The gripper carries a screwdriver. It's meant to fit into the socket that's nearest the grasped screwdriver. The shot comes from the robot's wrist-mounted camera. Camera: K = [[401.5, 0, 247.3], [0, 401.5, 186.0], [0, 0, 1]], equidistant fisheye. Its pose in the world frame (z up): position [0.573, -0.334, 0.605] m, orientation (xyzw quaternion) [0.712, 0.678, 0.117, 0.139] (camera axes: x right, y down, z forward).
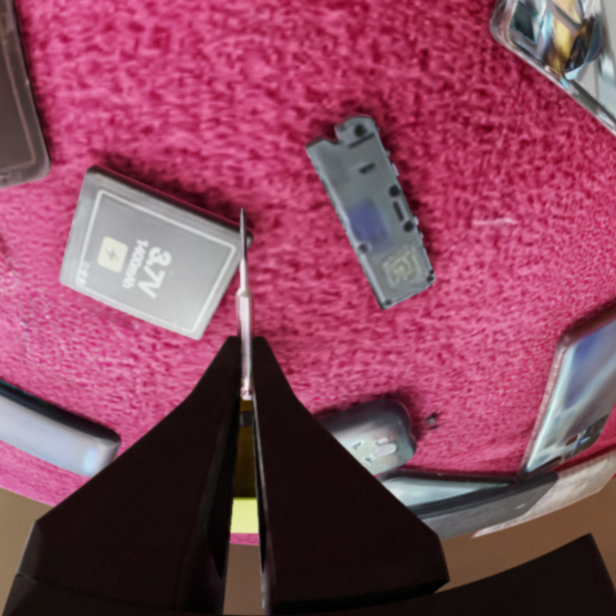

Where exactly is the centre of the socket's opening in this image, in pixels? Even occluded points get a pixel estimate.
(247, 419)

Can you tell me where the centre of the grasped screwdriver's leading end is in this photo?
(247, 396)

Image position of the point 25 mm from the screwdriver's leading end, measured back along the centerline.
(245, 337)

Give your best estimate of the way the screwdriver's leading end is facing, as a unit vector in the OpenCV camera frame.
[0.02, 0.93, 0.36]

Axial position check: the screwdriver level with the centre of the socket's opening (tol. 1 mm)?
No

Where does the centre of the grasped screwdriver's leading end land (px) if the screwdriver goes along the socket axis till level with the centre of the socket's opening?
(248, 412)

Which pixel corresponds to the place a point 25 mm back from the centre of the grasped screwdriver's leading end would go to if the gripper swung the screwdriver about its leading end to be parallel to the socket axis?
(245, 336)

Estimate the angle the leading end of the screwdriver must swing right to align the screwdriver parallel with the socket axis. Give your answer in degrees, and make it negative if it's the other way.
0

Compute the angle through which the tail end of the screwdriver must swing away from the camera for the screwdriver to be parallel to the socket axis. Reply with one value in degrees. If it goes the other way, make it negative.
0

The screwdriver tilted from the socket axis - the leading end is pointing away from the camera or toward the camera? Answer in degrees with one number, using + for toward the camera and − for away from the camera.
0

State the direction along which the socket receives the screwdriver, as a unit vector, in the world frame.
[1.00, -0.03, 0.00]

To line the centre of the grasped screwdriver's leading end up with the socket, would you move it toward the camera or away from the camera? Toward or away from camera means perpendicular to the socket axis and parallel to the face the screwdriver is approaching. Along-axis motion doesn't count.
Toward

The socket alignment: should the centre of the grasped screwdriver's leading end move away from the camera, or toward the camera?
Toward

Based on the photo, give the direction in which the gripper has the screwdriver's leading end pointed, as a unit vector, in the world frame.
[1.00, -0.03, -0.01]

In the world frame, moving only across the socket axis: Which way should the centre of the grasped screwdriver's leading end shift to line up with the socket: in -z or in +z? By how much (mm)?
2.6 mm +z

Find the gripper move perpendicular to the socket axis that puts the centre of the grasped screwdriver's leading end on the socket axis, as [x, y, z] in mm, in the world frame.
[0.0, -0.2, 2.6]
